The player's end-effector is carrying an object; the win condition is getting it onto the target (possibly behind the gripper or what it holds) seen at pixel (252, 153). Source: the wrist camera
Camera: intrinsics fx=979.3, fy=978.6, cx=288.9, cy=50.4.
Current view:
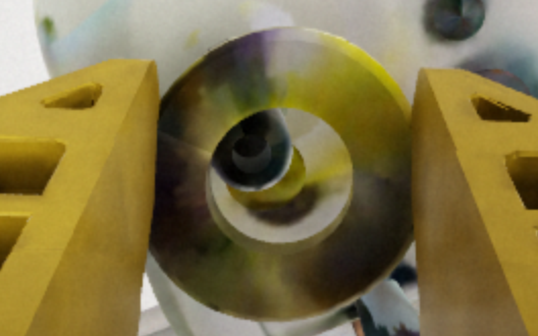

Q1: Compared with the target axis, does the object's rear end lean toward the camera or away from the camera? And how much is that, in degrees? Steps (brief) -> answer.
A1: Leading end at [278, 170]
10 mm back along its center line: [276, 191]
If it were straight, that would be at [287, 202]
The difference has a component of 13.0 px toward the camera
At about 8.0 px/mm, that's 13.0 / 8.0 = 1.6 mm
Its rear end leans asin(1.6 / 10) = 9° that way, so its leading end points away from the camera
Answer: 9 degrees toward

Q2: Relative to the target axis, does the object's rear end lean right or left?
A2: Left
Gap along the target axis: 7.6 mm
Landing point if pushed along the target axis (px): [272, 149]
